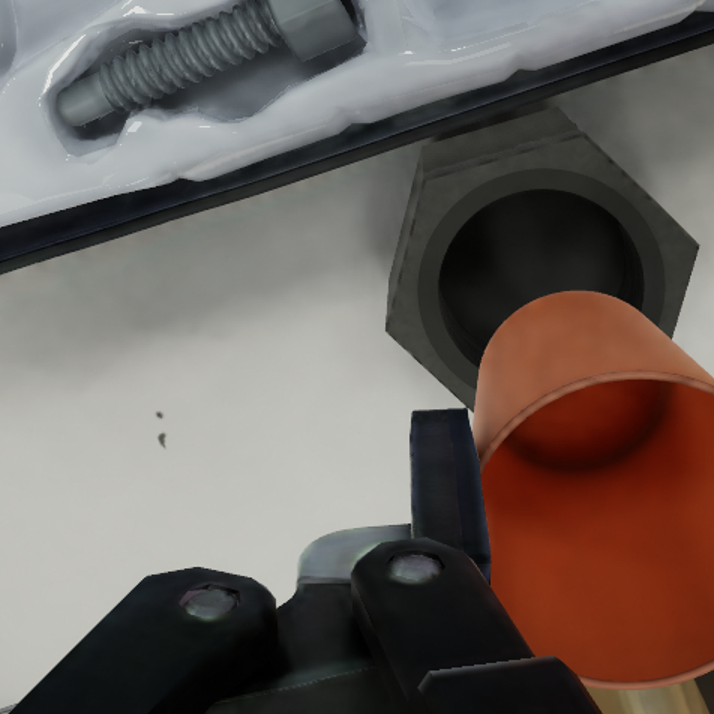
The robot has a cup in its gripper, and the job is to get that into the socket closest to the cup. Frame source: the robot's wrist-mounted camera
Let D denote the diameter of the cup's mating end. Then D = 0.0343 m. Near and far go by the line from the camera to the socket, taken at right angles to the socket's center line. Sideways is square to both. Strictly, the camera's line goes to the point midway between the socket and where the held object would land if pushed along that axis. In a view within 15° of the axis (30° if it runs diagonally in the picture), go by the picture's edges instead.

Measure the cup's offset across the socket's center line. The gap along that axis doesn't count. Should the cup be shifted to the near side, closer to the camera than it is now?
Yes
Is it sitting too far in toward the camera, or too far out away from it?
Too far out away from it
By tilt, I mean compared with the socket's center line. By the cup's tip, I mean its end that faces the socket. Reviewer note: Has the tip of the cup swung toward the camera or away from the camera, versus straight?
The tip has swung 2° toward the camera.
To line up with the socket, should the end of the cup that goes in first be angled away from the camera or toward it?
away
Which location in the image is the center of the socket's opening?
x=540, y=289
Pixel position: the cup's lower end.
x=573, y=380
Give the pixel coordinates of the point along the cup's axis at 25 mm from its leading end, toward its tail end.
x=599, y=444
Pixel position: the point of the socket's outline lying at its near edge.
x=504, y=195
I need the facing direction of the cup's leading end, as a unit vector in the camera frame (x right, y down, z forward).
[0.04, -0.22, 0.97]
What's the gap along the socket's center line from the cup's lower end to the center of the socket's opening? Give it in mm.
31.2 mm
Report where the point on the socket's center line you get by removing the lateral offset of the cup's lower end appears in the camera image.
x=559, y=339
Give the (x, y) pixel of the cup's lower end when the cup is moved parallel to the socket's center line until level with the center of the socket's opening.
x=552, y=325
